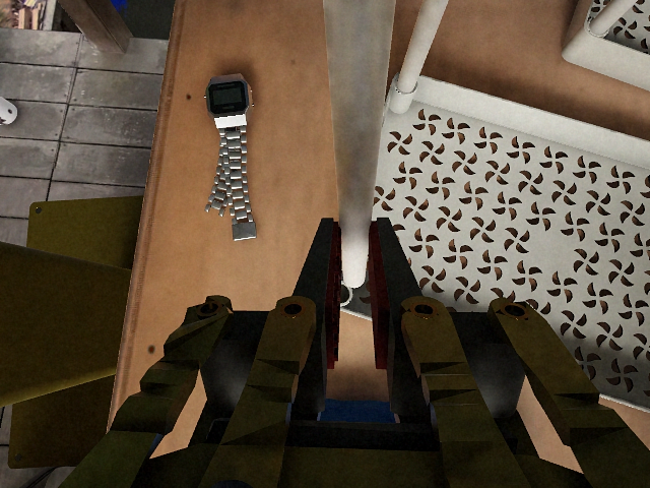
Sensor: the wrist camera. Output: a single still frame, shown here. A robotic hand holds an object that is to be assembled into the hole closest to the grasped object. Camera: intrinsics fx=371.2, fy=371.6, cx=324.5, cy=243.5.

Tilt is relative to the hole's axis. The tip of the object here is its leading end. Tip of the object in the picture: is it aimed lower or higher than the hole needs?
lower
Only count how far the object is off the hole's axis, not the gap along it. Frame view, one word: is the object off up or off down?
up
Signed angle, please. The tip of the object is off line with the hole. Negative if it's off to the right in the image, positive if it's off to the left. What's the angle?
-4°
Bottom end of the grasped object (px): x=354, y=277
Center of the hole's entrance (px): x=339, y=292
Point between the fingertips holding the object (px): x=355, y=247
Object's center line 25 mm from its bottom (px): x=354, y=262
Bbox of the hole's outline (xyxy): [329, 282, 349, 303]
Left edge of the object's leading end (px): x=343, y=277
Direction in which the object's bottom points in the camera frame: [0.07, 0.38, 0.92]
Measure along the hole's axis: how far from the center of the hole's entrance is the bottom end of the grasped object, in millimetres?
Hard to tell from nearly end-on: about 14 to 38 mm. A look from the side would help.
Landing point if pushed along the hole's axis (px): x=351, y=280
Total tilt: 13°
